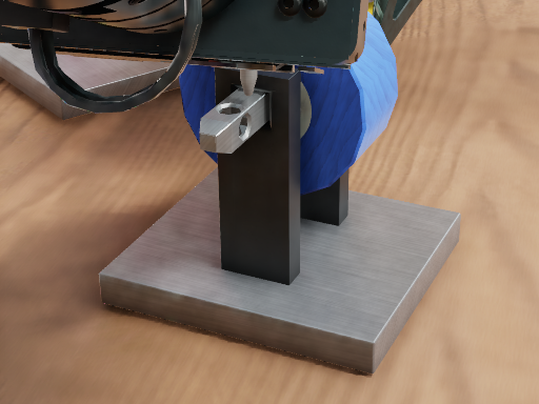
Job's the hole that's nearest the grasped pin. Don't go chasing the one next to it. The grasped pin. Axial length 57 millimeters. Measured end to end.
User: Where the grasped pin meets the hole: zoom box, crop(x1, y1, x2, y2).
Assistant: crop(200, 20, 310, 130)
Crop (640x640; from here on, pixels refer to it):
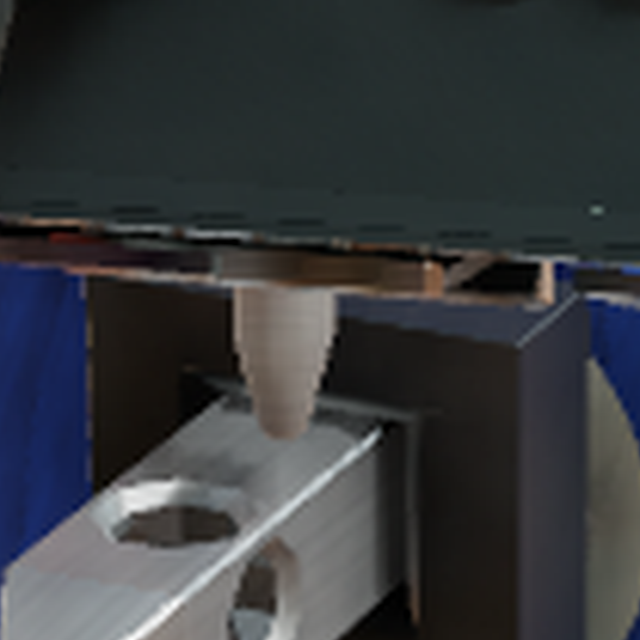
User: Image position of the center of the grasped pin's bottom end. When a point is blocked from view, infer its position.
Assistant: (283, 435)
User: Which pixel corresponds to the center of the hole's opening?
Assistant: (175, 514)
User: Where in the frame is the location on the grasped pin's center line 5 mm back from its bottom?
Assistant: (283, 351)
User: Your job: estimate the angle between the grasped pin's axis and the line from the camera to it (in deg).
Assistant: 72
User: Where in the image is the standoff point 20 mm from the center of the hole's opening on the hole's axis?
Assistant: (166, 183)
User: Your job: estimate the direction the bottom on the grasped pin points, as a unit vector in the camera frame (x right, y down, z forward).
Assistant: [-0.01, 0.92, 0.39]
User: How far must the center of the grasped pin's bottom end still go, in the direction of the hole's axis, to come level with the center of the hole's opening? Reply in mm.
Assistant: 3 mm
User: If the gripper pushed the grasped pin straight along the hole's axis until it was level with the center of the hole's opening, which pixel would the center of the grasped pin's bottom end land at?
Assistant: (284, 491)
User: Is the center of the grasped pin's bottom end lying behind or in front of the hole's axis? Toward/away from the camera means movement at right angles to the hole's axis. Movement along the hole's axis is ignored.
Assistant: Behind
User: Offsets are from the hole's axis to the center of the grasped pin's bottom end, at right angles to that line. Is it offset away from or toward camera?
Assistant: Away
